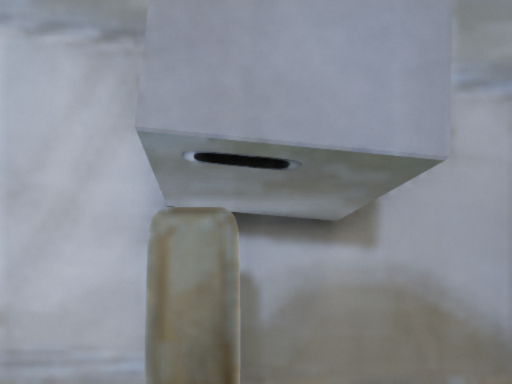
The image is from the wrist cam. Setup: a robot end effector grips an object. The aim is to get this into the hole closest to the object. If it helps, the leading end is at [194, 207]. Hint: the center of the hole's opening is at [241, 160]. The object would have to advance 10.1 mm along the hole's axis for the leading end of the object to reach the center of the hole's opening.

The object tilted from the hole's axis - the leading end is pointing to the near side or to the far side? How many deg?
0°

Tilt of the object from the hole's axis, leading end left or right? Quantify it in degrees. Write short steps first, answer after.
Leading end at [194, 207]
10 mm back along its center line: [193, 269]
If it were straight, that would be at [188, 269]
The difference has a component of 5.0 px right
At about 6.29 px/mm, that's 5.0 / 6.29 = 0.8 mm
Its rear end leans asin(0.8 / 10) = 5° that way, so its leading end points left
=> left, 5°

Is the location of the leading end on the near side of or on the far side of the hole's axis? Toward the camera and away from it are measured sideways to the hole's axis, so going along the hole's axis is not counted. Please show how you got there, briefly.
Leading end at [194, 207], hole at [241, 160]
Gap along the axis ≈ 10.1 mm
Pushed straight in, it lands at [200, 147]
Its miss has a component of 9.6 px to the near side
Scale that way ≈ 1.38 px/mm
Offset = 9.6 / 1.38 = 7.0 mm
=> near side

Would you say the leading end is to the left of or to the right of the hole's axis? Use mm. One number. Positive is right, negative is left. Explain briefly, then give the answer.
Leading end at [194, 207], hole at [241, 160]
Gap along the axis ≈ 10.1 mm
Pushed straight in, it lands at [200, 147]
Its miss has a component of 42.8 px left
Scale that way ≈ 5.83 px/mm
Offset = 42.8 / 5.83 = 7.3 mm
=> -7.3

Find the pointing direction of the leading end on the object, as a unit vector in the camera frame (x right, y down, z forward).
[0.00, -0.98, 0.17]
